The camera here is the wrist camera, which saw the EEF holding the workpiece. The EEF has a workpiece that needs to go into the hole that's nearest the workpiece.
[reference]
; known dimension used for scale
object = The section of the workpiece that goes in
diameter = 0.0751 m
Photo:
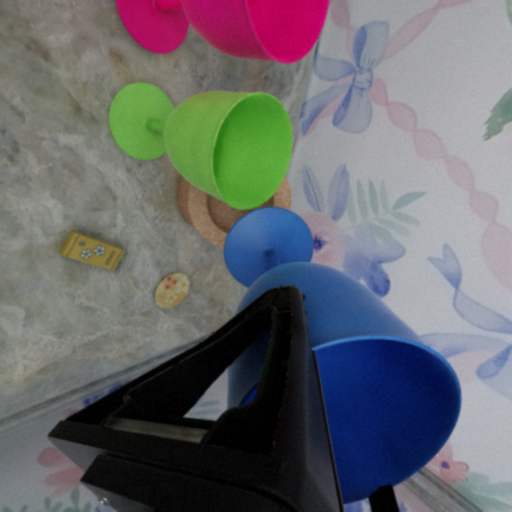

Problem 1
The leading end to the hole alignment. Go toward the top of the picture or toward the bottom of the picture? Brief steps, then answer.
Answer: Leading end at (269, 250), hole at (240, 203)
Gap along the axis ≈ 118.4 mm
Pushed straight in, it lands at (249, 216)
Its miss has a component of 14.0 px toward the bottom of the picture
Scale that way ≈ 0.84 px/mm
Offset = 14.0 / 0.84 = 16.7 mm
Answer: up

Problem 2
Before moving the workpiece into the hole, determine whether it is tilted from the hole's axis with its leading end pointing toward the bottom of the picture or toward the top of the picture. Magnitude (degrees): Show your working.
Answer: Leading end at (269, 250)
50 mm back along its center line: (281, 278)
If it were straight, that would be at (283, 275)
The difference has a component of 2.6 px toward the bottom of the picture
At about 1.33 px/mm, that's 2.6 / 1.33 = 2.0 mm
Its rear end leans asin(2.0 / 50) = 2° that way, so its leading end points toward the top of the picture
Answer: up, 2°

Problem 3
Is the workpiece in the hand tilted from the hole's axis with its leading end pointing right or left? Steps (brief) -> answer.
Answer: Leading end at (269, 250)
50 mm back along its center line: (281, 278)
If it were straight, that would be at (283, 275)
The difference has a component of 2.3 px left
At about 1.43 px/mm, that's 2.3 / 1.43 = 1.6 mm
Its rear end leans asin(1.6 / 50) = 2° that way, so its leading end points right
Answer: right
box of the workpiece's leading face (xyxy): [223, 206, 312, 290]
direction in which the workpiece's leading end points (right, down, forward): [-0.13, -0.39, 0.91]
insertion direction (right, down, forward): [-0.16, -0.36, 0.92]
